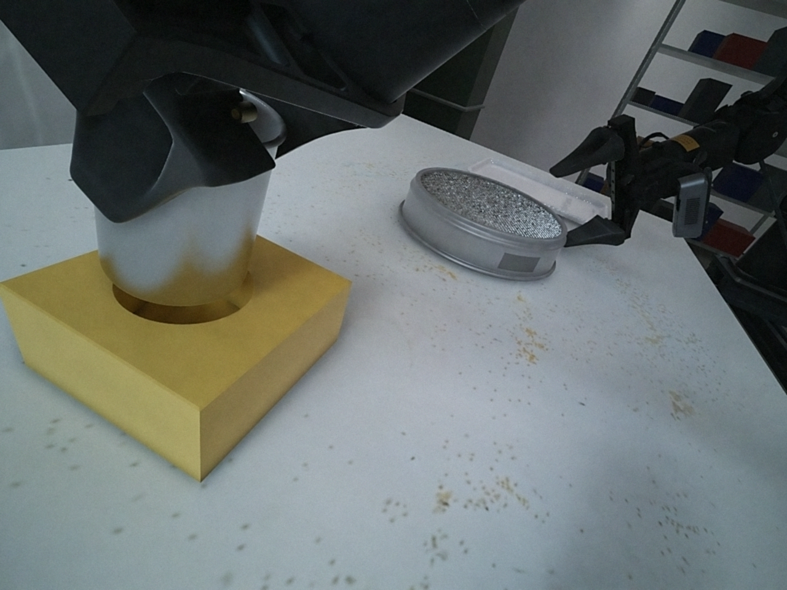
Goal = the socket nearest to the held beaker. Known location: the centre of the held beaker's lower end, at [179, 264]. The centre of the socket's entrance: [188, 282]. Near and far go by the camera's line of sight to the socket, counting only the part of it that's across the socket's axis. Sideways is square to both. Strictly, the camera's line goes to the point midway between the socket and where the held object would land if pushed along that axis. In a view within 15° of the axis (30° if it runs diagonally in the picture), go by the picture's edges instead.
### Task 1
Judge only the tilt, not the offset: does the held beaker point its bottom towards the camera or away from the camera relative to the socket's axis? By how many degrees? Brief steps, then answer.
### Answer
Bottom at [179, 264]
30 mm back along its center line: [183, 212]
If it were straight, that would be at [176, 208]
The difference has a component of 3.3 px towards the camera
At about 1.04 px/mm, that's 3.3 / 1.04 = 3.2 mm
Its top leans asin(3.2 / 30) = 6° that way, so its bottom points away from the camera
=> Away, 6°
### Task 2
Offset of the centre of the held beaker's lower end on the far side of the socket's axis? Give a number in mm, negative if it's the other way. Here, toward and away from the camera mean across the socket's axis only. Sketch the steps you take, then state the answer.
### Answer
Bottom at [179, 264], socket at [188, 282]
Gap along the axis ≈ 12.1 mm
Pushed straight in, it lands at [180, 284]
Its miss has a component of 1.3 px towards the camera
Scale that way ≈ 1.16 px/mm
Offset = 1.3 / 1.16 = 1.1 mm
=> -1.1
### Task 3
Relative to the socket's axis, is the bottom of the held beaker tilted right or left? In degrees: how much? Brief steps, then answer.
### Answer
Bottom at [179, 264]
30 mm back along its center line: [183, 212]
If it were straight, that would be at [176, 208]
The difference has a component of 6.6 px right
At about 2.56 px/mm, that's 6.6 / 2.56 = 2.6 mm
Its top leans asin(2.6 / 30) = 5° that way, so its bottom points left
=> Left, 5°
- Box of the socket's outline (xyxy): [112, 249, 254, 324]
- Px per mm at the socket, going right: 2.2
